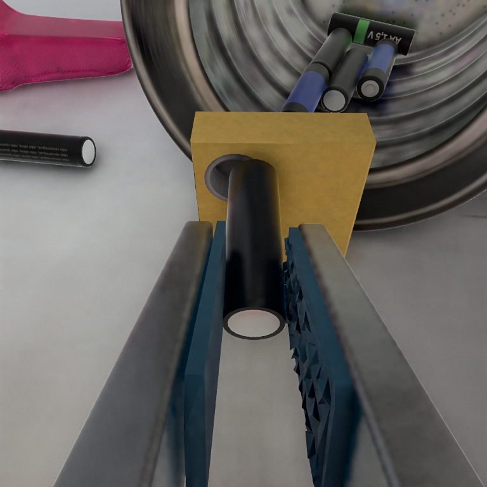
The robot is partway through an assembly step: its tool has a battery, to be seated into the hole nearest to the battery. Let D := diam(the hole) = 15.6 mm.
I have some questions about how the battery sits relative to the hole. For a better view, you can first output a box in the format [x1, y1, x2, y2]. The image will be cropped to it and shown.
[160, 90, 410, 340]
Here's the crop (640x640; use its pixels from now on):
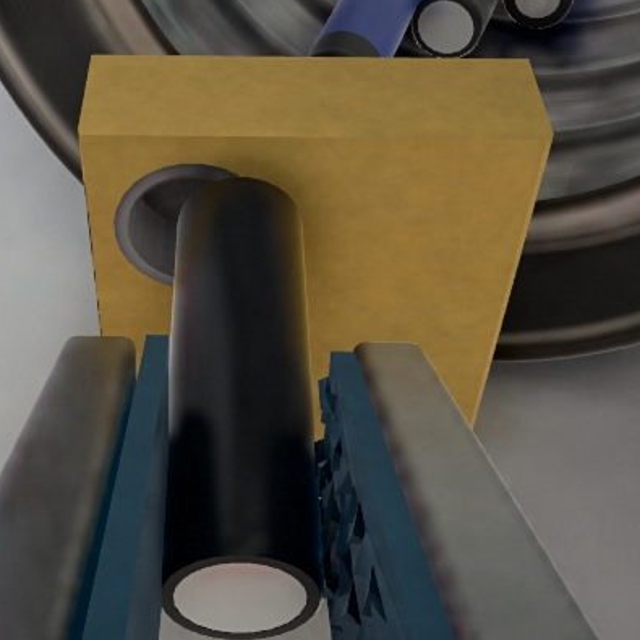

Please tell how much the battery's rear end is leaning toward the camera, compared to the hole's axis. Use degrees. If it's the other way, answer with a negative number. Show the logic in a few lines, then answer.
If it were straight, the battery would be seen about 38° from end-on
It's seen about 39° from end-on
Its rear end leans 39 - 38 = 1° away from the camera, so its leading end points toward the camera
Answer: -1

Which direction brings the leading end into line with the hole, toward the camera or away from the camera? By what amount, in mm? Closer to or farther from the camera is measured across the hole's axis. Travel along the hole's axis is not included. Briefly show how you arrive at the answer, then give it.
Leading end at (239, 217), hole at (193, 229)
Gap along the axis ≈ 1.0 mm
Pushed straight in, it lands at (239, 211)
Its miss has a component of 19.5 px toward the camera
Scale that way ≈ 6.8 px/mm
Offset = 19.5 / 6.8 = 2.9 mm
Answer: away, 2.9 mm
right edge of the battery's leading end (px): (298, 218)
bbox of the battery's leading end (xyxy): [181, 168, 298, 261]
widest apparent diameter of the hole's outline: 133 px
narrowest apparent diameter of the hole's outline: 104 px
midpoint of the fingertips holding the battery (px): (241, 441)
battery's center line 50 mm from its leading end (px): (239, 595)
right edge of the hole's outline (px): (260, 231)
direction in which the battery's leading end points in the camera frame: [0.02, -0.74, 0.67]
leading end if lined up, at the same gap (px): (193, 235)
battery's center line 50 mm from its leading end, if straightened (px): (237, 594)
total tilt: 0°
